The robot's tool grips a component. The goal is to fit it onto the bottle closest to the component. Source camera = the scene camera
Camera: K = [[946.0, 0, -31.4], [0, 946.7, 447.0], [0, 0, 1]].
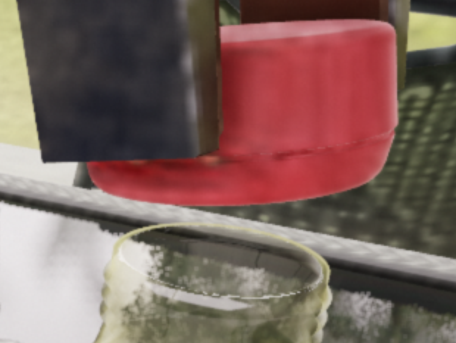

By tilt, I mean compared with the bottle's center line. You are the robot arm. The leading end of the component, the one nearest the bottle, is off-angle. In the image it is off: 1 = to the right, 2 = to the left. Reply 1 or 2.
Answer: 1
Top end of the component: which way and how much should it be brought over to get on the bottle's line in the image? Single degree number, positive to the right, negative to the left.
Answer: 8°
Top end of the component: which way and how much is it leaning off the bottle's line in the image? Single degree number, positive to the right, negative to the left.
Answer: -8°
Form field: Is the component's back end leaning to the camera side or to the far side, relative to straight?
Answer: The back end leans 4° to the far side.
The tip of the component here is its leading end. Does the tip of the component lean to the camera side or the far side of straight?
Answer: It leans to the camera side, by 4°.
